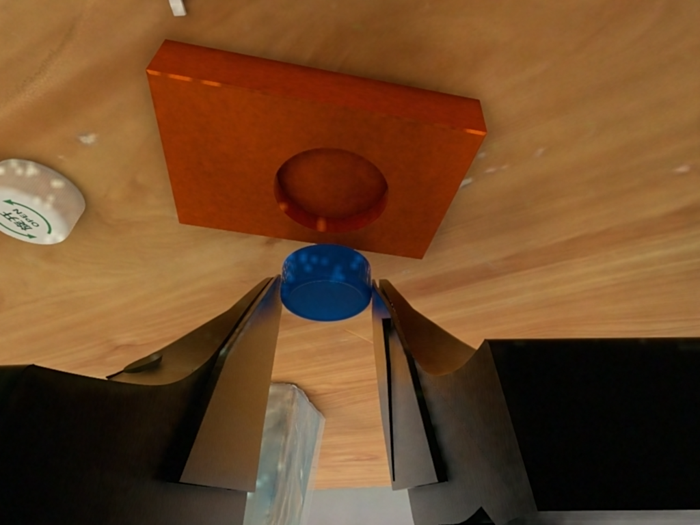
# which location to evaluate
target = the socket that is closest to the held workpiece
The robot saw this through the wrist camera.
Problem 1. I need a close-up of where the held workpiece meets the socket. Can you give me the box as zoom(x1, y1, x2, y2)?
zoom(180, 100, 440, 360)
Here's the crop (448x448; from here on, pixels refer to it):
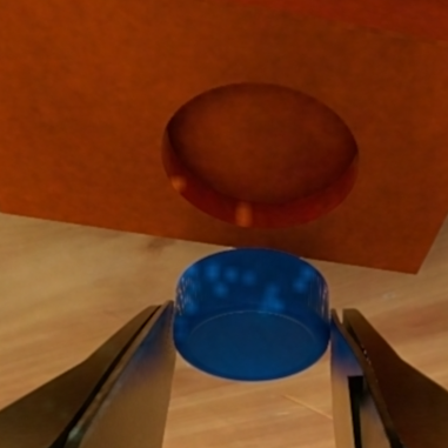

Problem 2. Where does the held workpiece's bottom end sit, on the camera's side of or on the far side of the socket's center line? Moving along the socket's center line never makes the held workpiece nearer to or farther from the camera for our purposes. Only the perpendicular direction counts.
Far side

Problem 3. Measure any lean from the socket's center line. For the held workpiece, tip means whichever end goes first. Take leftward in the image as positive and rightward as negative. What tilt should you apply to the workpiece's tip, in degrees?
-4°

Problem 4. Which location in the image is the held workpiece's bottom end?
(252, 295)

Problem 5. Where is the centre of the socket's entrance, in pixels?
(260, 163)

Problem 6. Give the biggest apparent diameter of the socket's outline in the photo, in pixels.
199 px

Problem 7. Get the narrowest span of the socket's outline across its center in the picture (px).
145 px

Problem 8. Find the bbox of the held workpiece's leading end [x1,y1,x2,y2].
[175, 247, 328, 336]

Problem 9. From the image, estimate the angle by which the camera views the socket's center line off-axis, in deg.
44 degrees

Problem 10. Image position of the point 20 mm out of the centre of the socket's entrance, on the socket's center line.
(250, 247)

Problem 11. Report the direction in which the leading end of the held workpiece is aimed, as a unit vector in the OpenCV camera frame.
[-0.02, -0.80, 0.60]

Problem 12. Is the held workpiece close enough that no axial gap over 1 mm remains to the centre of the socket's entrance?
No

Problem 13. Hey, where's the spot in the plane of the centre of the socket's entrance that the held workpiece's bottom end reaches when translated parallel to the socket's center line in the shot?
(257, 247)

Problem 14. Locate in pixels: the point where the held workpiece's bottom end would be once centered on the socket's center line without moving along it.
(254, 214)

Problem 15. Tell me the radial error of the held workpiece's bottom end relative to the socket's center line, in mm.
24.0 mm
